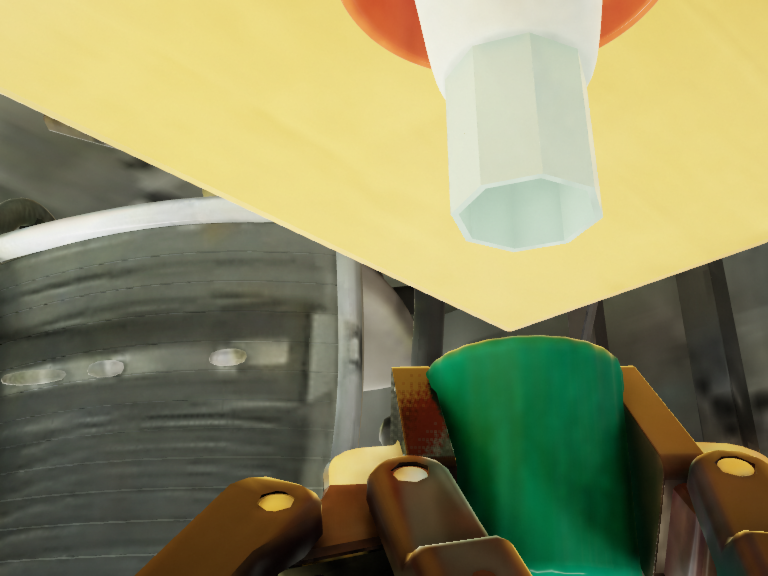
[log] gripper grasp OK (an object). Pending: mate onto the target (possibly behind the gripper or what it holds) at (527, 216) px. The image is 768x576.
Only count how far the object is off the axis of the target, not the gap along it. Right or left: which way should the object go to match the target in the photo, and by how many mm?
Right, 3 mm

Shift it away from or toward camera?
Toward

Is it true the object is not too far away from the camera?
No
